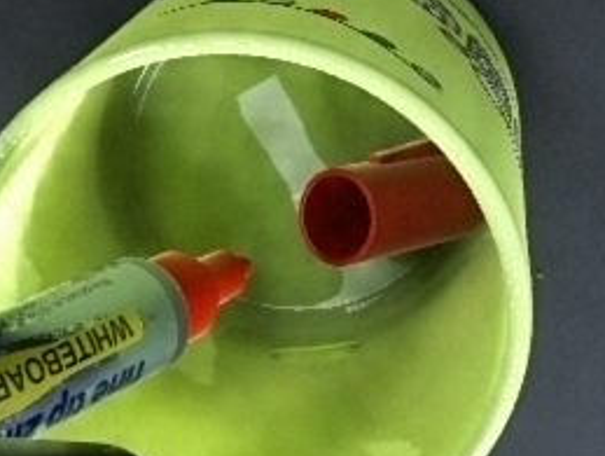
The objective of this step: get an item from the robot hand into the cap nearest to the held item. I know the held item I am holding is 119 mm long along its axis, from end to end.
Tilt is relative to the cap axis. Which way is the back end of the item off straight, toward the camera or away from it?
Toward the camera, by 6°.
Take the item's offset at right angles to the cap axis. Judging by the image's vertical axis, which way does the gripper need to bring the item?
Up
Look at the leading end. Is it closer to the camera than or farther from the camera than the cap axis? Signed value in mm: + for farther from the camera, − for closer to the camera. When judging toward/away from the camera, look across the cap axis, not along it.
-7.3
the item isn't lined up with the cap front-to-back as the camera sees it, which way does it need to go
back, away from the camera
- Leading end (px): (249,262)
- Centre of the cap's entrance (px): (335,218)
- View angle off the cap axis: 41°
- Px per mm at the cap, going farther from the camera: 4.4
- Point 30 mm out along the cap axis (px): (215,242)
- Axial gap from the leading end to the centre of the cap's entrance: 30.5 mm
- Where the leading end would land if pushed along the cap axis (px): (372,234)
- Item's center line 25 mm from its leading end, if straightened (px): (133,287)
